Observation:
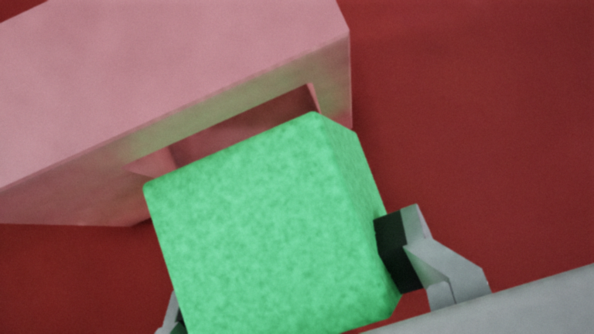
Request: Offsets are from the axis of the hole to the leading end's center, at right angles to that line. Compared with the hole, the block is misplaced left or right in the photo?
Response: Right
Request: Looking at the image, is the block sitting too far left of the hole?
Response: No
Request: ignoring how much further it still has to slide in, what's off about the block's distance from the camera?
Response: it's too far
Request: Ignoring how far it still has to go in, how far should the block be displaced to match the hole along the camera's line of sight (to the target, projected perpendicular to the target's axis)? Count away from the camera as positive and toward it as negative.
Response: -2.5 mm
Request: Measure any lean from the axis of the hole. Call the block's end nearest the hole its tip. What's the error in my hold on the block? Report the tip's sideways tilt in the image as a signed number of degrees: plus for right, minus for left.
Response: 3°
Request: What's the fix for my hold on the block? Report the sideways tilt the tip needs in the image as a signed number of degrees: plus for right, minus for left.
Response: -3°
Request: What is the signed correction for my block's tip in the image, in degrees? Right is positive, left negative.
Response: -3°
